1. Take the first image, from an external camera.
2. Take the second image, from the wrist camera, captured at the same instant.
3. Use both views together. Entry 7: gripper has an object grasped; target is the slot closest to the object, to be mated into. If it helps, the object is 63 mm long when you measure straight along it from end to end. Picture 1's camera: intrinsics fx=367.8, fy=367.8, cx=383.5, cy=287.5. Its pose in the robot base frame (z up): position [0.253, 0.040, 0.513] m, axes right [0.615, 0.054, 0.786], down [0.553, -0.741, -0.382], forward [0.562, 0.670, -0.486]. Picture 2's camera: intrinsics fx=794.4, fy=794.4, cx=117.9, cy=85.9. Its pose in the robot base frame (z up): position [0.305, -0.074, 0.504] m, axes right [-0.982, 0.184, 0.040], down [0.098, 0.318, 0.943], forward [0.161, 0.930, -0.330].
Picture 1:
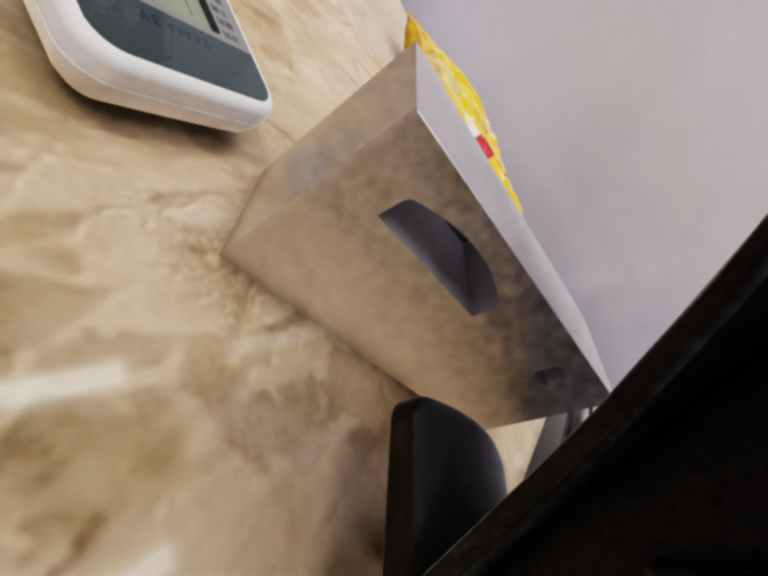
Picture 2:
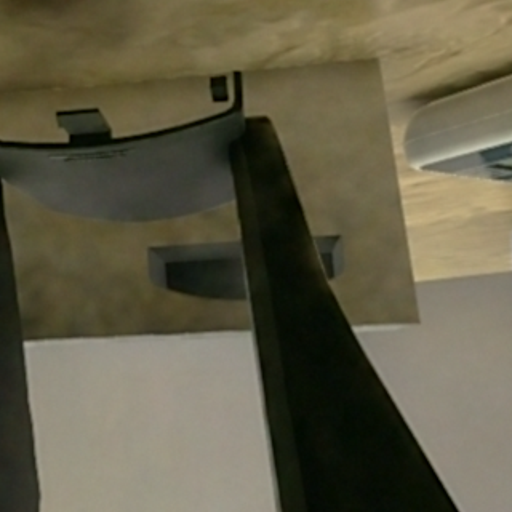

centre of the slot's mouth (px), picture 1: (453, 262)
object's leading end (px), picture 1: (459, 421)
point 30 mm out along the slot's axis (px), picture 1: (465, 375)
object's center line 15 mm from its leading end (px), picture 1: (464, 496)
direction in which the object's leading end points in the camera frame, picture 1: [0.07, -0.73, 0.68]
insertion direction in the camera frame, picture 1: [0.05, -0.74, 0.67]
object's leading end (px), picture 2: (147, 201)
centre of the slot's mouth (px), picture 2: (245, 270)
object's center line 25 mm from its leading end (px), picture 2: (126, 172)
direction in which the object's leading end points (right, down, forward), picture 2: [0.16, 0.32, 0.93]
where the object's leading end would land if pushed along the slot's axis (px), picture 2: (167, 226)
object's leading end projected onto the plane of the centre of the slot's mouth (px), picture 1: (449, 312)
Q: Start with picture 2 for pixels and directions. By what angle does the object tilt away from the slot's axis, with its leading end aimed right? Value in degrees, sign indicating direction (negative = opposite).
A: -1
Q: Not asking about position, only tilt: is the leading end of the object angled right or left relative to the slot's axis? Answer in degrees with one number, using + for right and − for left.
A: -1
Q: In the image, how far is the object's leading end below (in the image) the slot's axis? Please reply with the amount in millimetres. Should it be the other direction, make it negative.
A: -10.0
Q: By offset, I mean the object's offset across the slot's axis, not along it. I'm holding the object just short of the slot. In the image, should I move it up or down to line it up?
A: down
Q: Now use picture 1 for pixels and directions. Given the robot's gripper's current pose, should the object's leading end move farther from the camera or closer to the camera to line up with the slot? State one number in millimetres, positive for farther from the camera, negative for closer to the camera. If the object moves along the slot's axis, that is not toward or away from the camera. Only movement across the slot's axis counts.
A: -19.4
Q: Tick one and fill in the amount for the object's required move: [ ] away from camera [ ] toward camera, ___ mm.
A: Toward camera, 19.4 mm
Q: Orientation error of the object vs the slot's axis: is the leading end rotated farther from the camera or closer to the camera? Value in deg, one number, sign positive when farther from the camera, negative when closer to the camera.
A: +1
